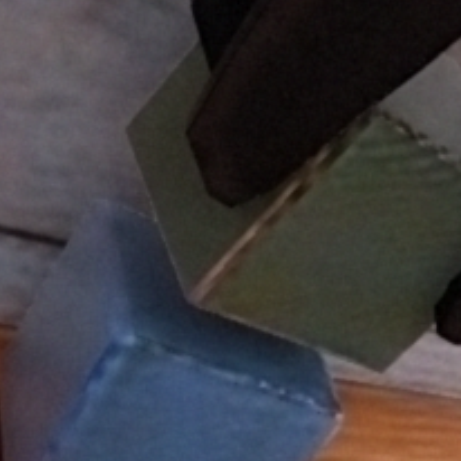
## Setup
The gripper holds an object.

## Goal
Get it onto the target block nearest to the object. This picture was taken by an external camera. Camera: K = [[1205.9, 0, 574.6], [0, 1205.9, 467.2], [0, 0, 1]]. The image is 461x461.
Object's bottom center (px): x=255, y=256
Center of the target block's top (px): x=223, y=304
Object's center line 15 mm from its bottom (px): x=336, y=170
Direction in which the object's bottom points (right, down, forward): [-0.72, 0.60, 0.35]
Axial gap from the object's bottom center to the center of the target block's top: 7.6 mm
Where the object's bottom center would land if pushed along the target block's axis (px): x=223, y=303
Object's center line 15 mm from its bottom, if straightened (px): x=322, y=156
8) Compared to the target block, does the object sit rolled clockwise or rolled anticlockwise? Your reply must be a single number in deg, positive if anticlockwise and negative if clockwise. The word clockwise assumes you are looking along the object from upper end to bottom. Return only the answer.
12
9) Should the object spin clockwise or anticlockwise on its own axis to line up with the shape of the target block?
Clockwise
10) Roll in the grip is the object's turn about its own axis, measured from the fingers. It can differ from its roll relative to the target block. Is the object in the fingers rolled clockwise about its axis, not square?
No
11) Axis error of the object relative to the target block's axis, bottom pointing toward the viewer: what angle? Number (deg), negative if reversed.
-1
